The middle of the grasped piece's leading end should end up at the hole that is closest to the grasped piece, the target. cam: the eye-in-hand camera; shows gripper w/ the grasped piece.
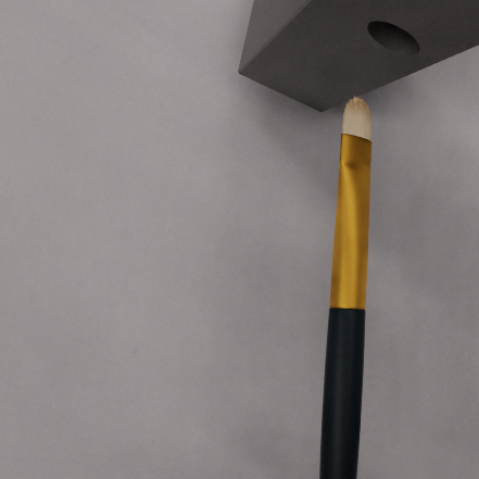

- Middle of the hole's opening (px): (393, 38)
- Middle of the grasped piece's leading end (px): (359, 96)
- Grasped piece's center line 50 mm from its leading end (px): (345, 344)
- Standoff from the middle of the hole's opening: 11 mm
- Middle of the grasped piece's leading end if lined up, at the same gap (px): (378, 97)
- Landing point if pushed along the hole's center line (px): (374, 38)

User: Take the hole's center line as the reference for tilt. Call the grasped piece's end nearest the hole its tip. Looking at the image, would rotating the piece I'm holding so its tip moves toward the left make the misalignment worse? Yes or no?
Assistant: Yes

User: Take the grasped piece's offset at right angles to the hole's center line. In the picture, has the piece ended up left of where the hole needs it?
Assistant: Yes

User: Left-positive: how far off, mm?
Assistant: 4 mm

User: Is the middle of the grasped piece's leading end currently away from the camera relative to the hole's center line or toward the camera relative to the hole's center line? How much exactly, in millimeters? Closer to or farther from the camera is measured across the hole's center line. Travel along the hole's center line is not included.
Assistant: Away, 2 mm

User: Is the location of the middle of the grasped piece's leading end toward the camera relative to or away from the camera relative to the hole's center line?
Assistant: Away

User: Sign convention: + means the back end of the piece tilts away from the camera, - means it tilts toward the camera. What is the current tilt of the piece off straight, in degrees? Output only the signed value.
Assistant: -5

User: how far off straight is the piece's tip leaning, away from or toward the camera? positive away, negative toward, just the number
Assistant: +5°
